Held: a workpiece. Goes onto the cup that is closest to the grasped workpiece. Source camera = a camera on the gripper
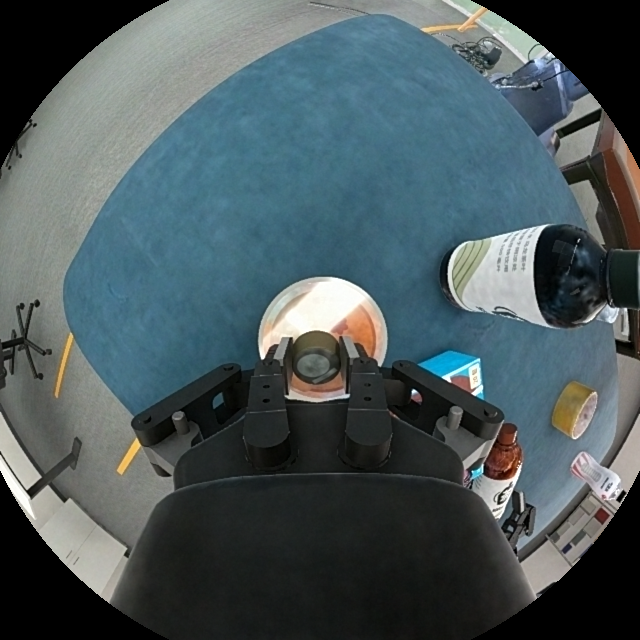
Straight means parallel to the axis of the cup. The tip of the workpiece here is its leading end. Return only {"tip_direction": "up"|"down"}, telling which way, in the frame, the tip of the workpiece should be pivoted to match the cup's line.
{"tip_direction": "down"}
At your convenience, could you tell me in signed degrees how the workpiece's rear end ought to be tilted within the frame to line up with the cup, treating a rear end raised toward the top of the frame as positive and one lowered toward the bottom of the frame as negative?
+20.1°
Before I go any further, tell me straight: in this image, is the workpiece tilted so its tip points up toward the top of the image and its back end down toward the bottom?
Yes
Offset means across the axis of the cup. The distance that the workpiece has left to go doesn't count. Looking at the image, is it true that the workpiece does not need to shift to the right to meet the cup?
No
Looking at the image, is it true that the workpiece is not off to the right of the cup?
Yes
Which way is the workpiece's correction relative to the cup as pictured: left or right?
Right
